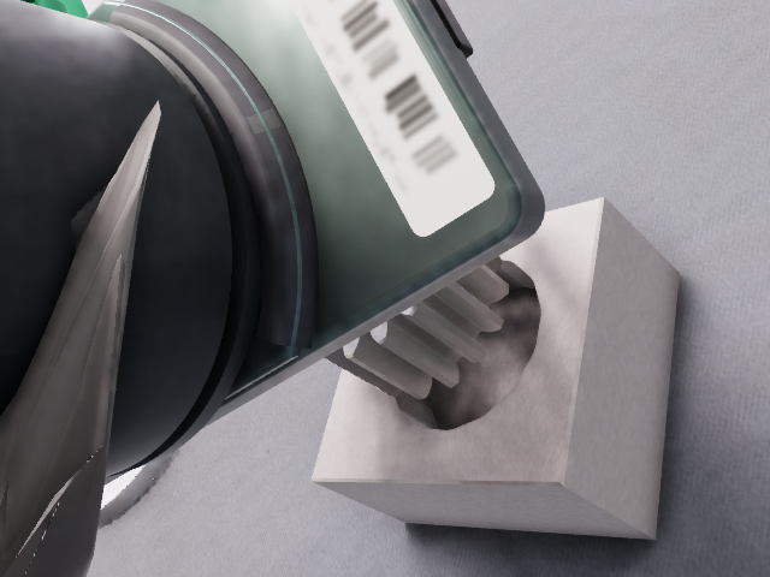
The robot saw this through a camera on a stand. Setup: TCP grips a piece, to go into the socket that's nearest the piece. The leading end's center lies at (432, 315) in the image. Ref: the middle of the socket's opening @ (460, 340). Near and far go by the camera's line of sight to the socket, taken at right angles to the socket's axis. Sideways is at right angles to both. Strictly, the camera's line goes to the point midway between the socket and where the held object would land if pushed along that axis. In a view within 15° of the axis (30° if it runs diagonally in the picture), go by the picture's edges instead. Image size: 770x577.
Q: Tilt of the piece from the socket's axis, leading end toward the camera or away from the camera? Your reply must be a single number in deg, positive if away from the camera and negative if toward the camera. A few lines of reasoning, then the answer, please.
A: Leading end at (432, 315)
10 mm back along its center line: (406, 297)
If it were straight, that would be at (404, 296)
The difference has a component of 2.3 px toward the camera
At about 2.62 px/mm, that's 2.3 / 2.62 = 0.9 mm
Its rear end leans asin(0.9 / 10) = 5° that way, so its leading end points away from the camera
Answer: 5
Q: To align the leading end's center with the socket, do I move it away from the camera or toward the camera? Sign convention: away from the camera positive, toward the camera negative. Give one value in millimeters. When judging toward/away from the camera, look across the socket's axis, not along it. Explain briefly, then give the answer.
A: Leading end at (432, 315), socket at (460, 340)
Gap along the axis ≈ 5.4 mm
Pushed straight in, it lands at (446, 325)
Its miss has a component of 20.6 px away from the camera
Scale that way ≈ 2.79 px/mm
Offset = 20.6 / 2.79 = 7.4 mm
Answer: -7.4
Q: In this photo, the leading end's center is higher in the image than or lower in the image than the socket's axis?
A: Higher
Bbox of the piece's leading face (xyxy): [363, 236, 508, 400]
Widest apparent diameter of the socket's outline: 189 px
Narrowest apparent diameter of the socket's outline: 127 px
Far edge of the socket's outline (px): (413, 308)
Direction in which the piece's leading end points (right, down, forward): [0.63, 0.44, 0.65]
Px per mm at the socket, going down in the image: 4.3
